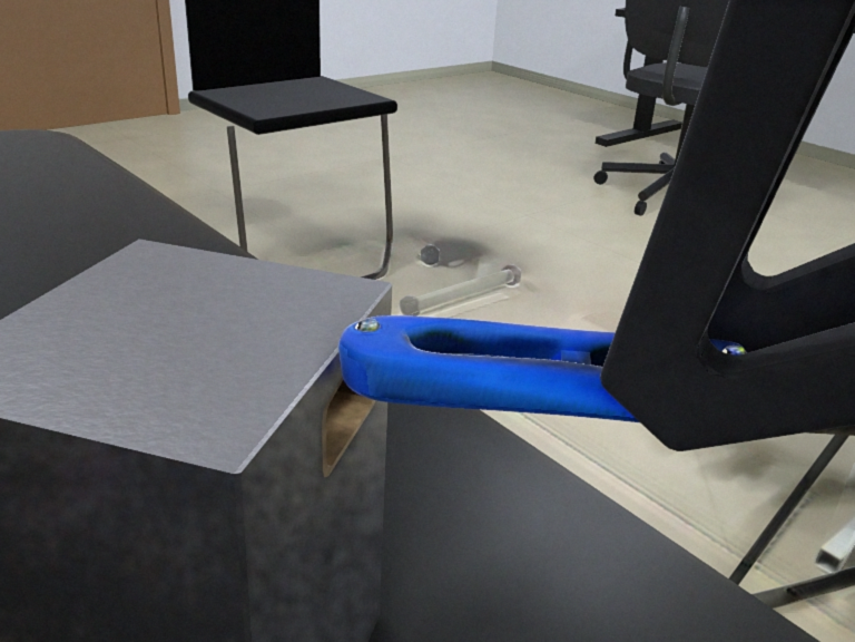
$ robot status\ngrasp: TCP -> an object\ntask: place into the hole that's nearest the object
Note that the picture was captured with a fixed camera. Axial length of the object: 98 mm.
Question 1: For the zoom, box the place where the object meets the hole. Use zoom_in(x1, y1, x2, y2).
zoom_in(240, 190, 670, 620)
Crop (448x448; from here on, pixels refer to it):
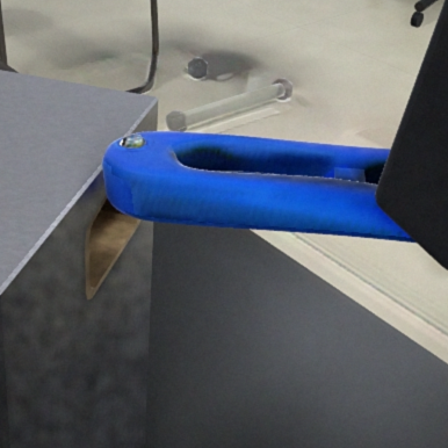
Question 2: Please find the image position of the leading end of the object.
(107, 168)
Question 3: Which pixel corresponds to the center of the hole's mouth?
(116, 218)
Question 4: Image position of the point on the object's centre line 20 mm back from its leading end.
(231, 176)
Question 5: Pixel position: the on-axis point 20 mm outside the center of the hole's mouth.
(229, 242)
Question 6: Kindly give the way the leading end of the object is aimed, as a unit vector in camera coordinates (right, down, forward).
[-0.96, -0.06, 0.27]
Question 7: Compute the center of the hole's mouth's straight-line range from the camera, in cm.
14.5 cm
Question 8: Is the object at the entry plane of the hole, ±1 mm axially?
Yes
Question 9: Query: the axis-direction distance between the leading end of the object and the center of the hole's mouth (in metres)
0.0009
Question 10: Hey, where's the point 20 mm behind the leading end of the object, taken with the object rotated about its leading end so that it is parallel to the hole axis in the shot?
(231, 192)
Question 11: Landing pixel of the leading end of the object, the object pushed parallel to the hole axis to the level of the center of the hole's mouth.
(102, 167)
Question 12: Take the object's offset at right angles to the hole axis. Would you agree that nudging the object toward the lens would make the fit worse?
Yes
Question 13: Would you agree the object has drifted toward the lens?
Yes
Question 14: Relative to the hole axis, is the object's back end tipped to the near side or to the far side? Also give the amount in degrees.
3° to the near side
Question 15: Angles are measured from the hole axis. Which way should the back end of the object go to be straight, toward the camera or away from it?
Away from the camera, by 3°.
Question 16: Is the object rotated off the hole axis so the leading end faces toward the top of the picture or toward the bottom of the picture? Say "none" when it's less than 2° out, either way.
Down
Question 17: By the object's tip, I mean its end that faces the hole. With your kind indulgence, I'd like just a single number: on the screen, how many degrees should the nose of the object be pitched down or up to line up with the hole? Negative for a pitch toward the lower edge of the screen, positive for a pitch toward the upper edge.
+7°
